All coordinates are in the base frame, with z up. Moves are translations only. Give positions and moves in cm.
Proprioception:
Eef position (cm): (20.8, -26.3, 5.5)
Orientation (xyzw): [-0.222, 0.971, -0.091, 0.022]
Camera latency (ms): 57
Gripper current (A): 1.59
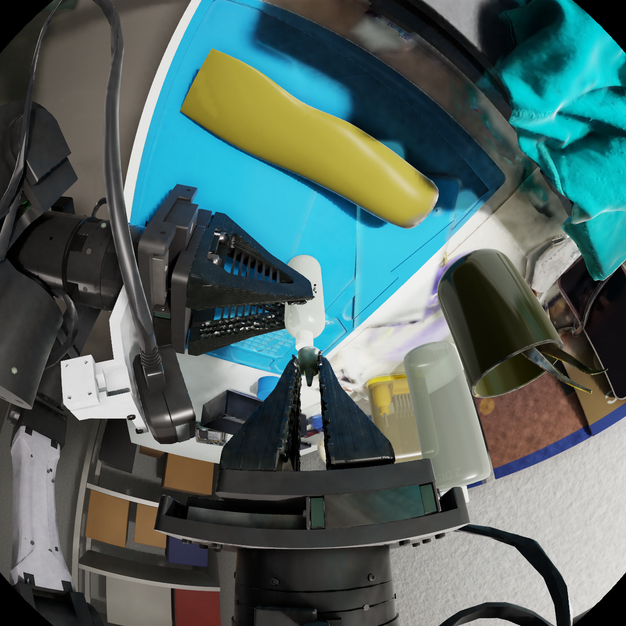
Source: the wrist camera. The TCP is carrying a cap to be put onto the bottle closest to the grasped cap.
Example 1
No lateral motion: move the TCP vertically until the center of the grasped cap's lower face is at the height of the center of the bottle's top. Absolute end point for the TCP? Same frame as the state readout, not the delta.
(20.8, -26.3, 5.0)
